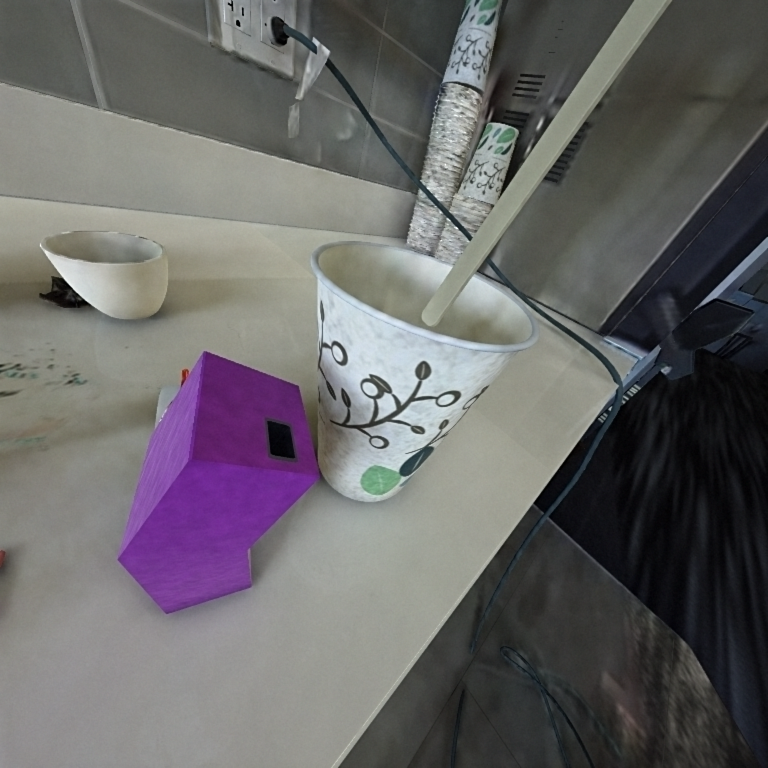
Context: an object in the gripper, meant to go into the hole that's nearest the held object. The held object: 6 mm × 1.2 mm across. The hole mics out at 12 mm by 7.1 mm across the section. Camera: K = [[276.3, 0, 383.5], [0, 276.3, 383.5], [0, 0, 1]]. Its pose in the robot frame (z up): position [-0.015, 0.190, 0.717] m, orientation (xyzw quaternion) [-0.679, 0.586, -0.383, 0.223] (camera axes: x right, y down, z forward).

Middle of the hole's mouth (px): (280, 439)
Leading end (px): (426, 323)
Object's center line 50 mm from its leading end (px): (599, 76)
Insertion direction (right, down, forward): [-0.65, 0.69, 0.31]
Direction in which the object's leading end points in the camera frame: [-0.52, 0.75, 0.41]
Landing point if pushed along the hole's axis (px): (311, 447)
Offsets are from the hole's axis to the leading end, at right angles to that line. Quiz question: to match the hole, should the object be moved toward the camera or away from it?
Toward it
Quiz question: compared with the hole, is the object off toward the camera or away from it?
Away from it
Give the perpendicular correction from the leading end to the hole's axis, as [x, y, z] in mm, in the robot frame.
[-2.5, 8.2, 4.7]
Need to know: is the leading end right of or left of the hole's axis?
Right
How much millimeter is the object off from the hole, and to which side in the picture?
8.1 mm to the right
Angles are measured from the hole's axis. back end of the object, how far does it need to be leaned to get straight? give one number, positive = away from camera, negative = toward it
+6°
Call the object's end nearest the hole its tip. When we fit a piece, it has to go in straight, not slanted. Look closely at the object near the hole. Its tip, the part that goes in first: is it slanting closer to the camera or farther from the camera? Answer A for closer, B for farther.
B
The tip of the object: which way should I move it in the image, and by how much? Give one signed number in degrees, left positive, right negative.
8°
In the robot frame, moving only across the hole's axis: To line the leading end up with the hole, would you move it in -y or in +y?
+y
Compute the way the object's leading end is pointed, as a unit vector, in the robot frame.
[-0.15, 0.28, -0.95]
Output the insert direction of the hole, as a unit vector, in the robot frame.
[-0.20, 0.44, -0.88]
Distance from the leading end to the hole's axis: 9.8 mm
